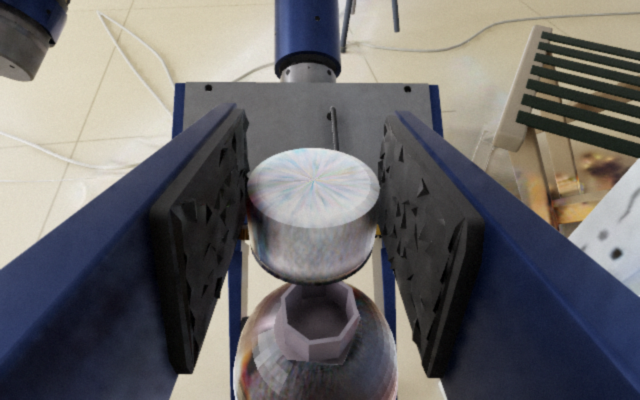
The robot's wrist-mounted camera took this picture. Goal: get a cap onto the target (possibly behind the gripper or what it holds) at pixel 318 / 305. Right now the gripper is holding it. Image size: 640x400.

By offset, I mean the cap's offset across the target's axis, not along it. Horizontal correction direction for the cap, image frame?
right
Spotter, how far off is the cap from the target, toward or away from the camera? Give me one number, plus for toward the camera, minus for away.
-0.8 mm
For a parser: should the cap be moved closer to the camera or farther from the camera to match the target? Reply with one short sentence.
It should be moved closer to the camera.
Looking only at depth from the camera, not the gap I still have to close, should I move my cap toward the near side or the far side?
Toward the near side.
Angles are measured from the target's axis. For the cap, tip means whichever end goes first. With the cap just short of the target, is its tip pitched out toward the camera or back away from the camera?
Out toward the camera
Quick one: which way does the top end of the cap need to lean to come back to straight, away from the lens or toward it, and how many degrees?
Toward the lens, 8.2°
